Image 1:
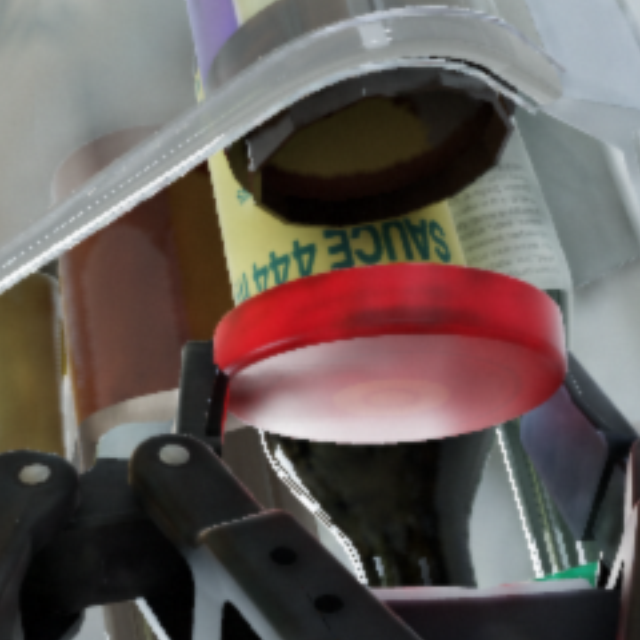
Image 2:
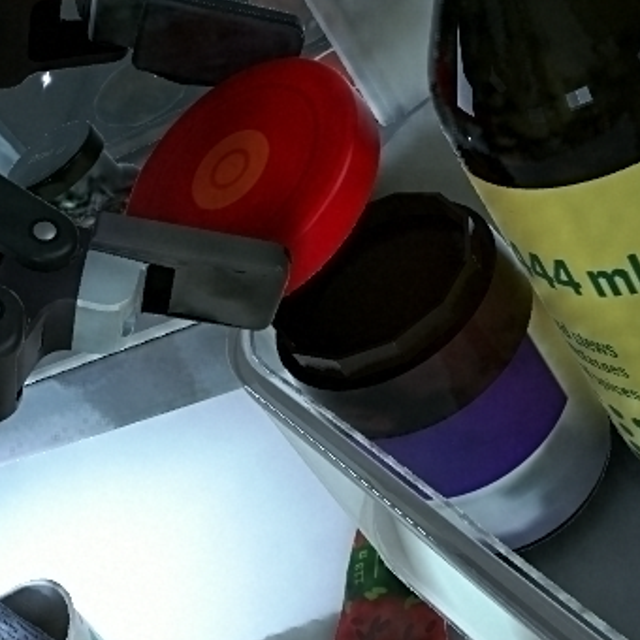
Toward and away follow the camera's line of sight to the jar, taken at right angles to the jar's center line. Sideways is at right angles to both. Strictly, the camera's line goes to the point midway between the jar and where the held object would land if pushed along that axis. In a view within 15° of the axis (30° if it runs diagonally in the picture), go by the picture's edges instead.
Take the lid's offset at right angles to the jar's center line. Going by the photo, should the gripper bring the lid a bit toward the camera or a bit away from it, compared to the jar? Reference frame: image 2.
A bit away from the camera, 6.4 mm.
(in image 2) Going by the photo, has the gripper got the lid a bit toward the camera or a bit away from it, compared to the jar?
A bit toward the camera, 6.4 mm.
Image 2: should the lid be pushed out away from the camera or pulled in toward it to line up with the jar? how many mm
pushed out away from the camera, 6.4 mm
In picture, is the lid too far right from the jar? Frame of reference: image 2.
No
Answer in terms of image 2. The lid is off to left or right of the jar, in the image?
Left
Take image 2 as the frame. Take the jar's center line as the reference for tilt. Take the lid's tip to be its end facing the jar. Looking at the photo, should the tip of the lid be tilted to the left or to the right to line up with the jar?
To the left.
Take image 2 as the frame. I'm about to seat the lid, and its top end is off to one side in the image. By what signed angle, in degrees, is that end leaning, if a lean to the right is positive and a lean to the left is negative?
-9°
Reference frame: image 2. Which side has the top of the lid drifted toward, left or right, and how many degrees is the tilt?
Left, 9°
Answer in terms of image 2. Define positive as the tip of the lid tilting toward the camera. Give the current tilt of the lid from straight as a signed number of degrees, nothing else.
-9
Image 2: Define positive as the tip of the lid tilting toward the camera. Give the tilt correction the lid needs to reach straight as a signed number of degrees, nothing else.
9
